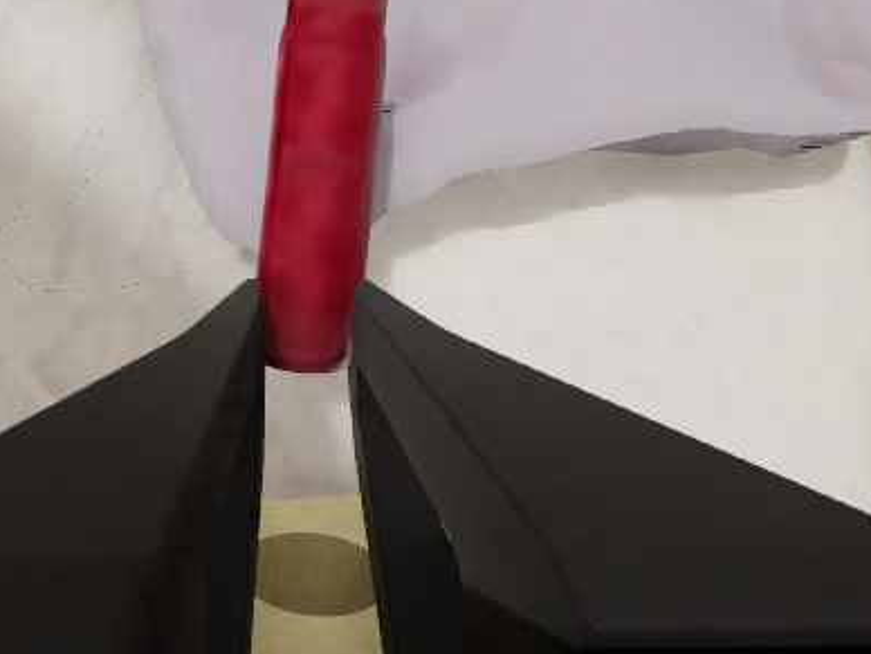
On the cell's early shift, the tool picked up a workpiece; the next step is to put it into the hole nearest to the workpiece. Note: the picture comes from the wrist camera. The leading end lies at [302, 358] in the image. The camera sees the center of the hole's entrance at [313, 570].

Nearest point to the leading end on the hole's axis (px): [334, 366]
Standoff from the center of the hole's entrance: 30 mm
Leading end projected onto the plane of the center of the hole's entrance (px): [281, 558]

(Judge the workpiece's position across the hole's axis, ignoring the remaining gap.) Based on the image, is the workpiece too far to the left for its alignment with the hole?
Yes

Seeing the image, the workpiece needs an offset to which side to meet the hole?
The right

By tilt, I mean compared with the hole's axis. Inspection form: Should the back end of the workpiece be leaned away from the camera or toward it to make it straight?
The back end should be leaned 3.3° away from the camera.
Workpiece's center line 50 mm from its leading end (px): [334, 29]

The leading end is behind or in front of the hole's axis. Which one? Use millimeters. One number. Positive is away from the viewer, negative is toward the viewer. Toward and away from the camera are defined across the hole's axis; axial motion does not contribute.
2
